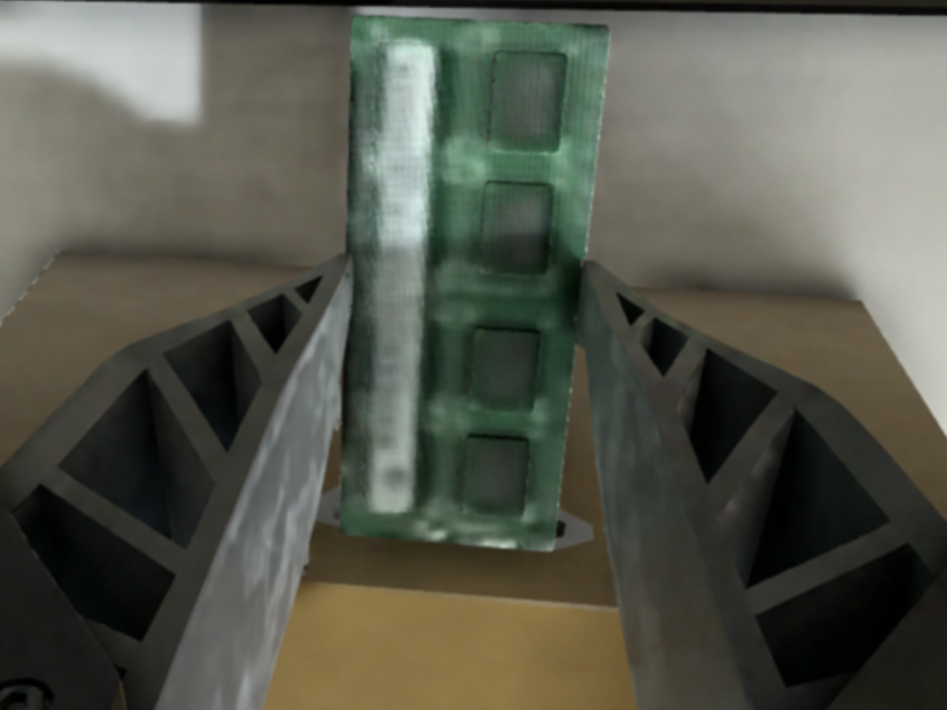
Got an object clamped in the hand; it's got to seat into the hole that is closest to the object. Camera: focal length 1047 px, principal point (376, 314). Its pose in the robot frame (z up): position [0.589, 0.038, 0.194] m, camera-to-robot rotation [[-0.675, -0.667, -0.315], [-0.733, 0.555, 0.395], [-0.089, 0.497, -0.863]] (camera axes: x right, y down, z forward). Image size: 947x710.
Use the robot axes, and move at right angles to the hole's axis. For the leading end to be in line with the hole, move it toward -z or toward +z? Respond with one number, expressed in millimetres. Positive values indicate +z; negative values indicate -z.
-12.2

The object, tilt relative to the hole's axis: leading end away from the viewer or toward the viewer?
toward

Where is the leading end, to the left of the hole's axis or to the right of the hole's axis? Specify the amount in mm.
left, 0.1 mm

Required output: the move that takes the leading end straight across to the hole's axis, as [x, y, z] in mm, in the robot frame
[-0.2, -0.2, -12.2]

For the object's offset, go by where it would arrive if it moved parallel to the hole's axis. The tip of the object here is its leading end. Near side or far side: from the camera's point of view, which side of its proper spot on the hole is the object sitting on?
Near side

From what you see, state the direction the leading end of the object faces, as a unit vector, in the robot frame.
[-0.71, 0.68, 0.16]

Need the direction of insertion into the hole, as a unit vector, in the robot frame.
[-0.72, 0.69, 0.00]
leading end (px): (445, 541)
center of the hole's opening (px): (447, 517)
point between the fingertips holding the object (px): (464, 316)
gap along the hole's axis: 6.3 mm
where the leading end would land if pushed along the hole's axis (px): (443, 577)
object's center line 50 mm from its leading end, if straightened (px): (469, 193)
